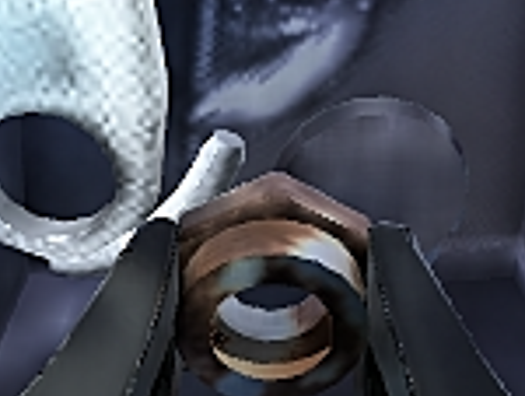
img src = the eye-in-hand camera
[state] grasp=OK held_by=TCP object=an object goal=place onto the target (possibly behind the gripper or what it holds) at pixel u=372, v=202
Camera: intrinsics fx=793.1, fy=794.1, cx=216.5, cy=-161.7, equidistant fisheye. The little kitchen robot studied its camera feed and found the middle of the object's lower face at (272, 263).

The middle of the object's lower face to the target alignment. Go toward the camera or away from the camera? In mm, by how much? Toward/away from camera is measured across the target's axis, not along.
Away, 5.6 mm

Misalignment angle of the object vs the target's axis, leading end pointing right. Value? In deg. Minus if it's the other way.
1

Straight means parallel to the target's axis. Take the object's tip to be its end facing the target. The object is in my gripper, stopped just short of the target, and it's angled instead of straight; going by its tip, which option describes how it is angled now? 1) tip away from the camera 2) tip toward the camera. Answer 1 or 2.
1
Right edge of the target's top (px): (468, 181)
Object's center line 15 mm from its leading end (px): (271, 328)
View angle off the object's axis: 31°
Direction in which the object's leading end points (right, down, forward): [0.07, -0.01, 1.00]
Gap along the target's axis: 19.5 mm
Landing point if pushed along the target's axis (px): (268, 191)
